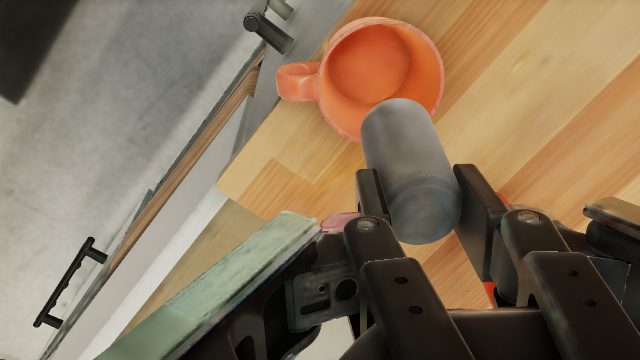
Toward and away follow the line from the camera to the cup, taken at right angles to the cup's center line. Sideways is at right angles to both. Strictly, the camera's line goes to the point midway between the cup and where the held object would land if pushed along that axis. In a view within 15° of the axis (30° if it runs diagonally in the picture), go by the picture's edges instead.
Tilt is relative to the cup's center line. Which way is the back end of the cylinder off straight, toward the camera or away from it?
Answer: Away from the camera, by 6°.
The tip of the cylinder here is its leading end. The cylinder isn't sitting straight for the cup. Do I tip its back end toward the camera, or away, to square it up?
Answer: Toward
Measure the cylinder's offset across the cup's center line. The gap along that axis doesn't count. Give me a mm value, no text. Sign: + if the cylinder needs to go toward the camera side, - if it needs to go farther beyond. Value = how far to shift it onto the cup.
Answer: 6.8
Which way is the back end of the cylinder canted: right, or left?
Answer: It's canted left.
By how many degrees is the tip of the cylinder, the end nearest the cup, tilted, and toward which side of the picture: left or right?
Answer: 5° to the right
